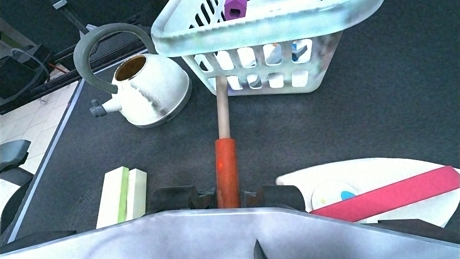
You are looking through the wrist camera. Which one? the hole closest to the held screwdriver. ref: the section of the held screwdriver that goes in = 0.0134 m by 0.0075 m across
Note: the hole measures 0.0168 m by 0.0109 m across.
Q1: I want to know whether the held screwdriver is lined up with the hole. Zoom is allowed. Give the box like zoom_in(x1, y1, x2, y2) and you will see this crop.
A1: zoom_in(170, 0, 330, 160)
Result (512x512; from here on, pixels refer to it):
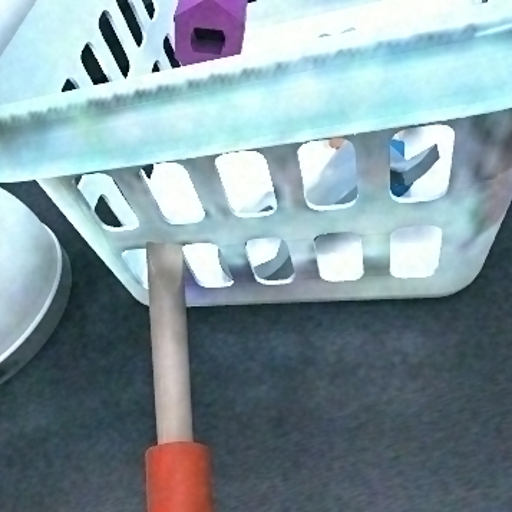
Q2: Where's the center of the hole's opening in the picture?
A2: [207, 41]
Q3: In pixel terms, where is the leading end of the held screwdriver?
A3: [164, 244]
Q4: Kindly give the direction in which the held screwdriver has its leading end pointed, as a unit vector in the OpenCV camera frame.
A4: [-0.07, -0.93, 0.36]
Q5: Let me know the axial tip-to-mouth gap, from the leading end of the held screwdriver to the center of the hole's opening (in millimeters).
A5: 135
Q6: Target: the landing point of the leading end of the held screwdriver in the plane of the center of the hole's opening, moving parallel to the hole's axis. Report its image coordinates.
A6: [208, 41]
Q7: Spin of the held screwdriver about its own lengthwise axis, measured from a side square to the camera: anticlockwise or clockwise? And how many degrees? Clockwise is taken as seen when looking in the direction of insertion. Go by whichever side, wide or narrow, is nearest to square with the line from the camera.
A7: 12° clockwise
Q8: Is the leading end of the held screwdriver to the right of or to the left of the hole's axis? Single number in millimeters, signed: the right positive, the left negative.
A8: 0
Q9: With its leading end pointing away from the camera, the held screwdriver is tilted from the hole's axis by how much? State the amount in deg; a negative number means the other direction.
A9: -5
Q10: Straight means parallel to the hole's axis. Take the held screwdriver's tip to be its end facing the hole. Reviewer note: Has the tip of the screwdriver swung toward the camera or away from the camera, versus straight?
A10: The tip has swung 5° toward the camera.
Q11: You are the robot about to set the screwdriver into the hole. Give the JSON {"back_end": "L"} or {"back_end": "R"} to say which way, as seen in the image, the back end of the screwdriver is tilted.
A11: {"back_end": "R"}
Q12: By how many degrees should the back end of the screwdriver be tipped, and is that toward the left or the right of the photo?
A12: 13°, toward the left.
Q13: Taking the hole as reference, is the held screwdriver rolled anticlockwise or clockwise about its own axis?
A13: Clockwise
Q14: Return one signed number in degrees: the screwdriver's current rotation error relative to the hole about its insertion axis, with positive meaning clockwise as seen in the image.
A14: 12
